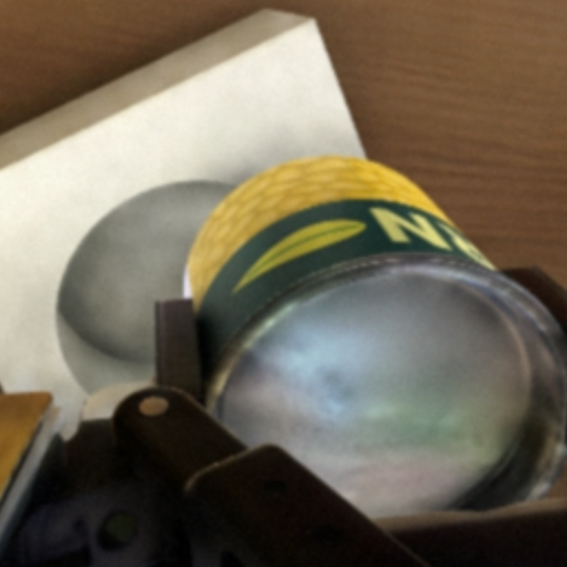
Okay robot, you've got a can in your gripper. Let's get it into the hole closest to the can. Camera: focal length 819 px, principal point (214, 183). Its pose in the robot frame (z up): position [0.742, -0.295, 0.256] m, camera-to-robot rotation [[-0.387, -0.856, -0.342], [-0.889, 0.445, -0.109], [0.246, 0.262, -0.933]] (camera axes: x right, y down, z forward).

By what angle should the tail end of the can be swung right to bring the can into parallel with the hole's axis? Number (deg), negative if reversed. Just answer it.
9
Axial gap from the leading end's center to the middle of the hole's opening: 12.5 mm
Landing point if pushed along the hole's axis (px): (301, 265)
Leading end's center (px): (319, 284)
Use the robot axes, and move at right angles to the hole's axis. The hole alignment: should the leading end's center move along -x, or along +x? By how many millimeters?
+x, 3.3 mm
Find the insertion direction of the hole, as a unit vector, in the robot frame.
[0.00, 0.00, -1.00]
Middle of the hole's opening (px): (190, 308)
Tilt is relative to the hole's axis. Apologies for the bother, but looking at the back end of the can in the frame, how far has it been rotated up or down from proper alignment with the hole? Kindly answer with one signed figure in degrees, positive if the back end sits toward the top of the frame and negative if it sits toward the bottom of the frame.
-4°
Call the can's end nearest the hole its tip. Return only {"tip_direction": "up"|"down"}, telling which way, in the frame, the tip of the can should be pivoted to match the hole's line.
{"tip_direction": "down"}
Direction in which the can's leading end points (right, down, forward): [-0.09, -0.34, 0.94]
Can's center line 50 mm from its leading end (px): (380, 414)
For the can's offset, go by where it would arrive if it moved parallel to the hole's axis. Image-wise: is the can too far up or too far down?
Too far up
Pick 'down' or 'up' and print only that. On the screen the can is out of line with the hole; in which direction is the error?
up
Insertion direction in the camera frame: [-0.25, -0.26, 0.93]
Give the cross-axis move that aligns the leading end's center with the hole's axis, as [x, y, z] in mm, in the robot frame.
[3.3, 28.9, 0.0]
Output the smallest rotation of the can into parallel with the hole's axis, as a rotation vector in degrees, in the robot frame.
[10, 0, 0]
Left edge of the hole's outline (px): (55, 322)
